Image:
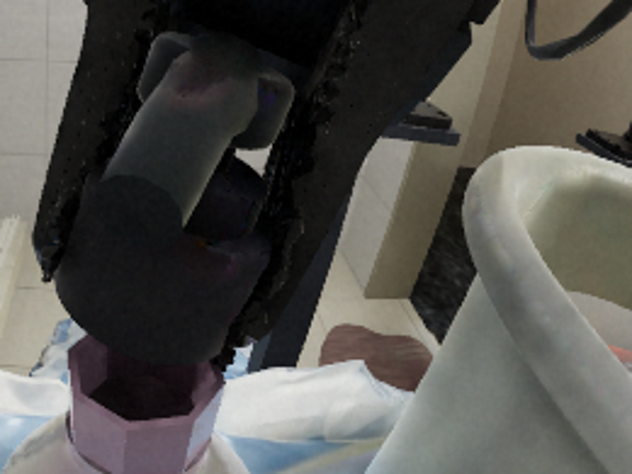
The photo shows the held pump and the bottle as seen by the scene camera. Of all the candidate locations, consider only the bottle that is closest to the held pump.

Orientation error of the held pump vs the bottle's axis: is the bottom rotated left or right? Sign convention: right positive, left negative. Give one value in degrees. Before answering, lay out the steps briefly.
Bottom at (146,296)
30 mm back along its center line: (213,128)
If it were straight, that would be at (163,120)
The difference has a component of 51.5 px right
At about 7.36 px/mm, that's 51.5 / 7.36 = 7.0 mm
Its top leans asin(7.0 / 30) = 13° that way, so its bottom points left
So: -13
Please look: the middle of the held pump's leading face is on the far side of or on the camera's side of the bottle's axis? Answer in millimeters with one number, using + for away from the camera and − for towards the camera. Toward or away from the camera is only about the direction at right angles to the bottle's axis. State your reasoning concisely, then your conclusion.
Bottom at (146,296), bottle at (145,367)
Gap along the axis ≈ 6.7 mm
Pushed straight on, it lands at (143,327)
Its miss has a component of 39.7 px away from the camera
Scale that way ≈ 4.25 px/mm
Offset = 39.7 / 4.25 = 9.3 mm
So: 9.3
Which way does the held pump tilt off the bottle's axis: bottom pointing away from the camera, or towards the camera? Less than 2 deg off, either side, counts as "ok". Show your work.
If it were straight, the held pump would be seen about 51° from end-on
It's seen about 55° from end-on
Its top leans 55 - 51 = 4° away from the camera, so its bottom points towards the camera
So: Towards
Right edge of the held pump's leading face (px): (234,321)
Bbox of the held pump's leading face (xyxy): [53, 241, 233, 366]
